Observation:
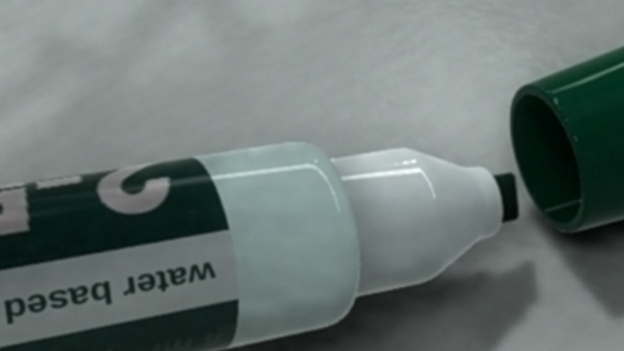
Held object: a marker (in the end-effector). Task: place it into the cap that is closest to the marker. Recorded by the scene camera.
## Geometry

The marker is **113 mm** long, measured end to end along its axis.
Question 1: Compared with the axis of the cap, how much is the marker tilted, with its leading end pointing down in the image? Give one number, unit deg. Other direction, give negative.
7.0

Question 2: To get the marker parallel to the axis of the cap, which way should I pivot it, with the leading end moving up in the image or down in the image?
Up

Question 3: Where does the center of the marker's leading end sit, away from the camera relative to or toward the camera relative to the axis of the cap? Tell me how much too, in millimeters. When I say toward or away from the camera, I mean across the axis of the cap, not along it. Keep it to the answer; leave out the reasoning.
1 mm away

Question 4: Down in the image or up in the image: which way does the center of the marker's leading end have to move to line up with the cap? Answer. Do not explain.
Up

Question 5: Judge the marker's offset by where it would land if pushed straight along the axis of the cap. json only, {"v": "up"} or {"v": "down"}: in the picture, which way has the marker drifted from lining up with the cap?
{"v": "down"}

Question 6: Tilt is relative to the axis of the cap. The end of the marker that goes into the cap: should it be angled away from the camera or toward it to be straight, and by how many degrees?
Toward the camera, 6.3°
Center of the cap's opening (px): (545, 159)
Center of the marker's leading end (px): (522, 192)
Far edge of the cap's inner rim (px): (520, 168)
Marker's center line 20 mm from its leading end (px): (338, 226)
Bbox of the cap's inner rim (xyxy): [513, 94, 580, 223]
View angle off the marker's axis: 61.2°
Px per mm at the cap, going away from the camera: 4.1
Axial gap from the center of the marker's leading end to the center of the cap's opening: 3 mm
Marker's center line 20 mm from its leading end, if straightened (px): (338, 254)
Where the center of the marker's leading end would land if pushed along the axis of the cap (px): (549, 183)
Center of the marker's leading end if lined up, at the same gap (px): (518, 168)
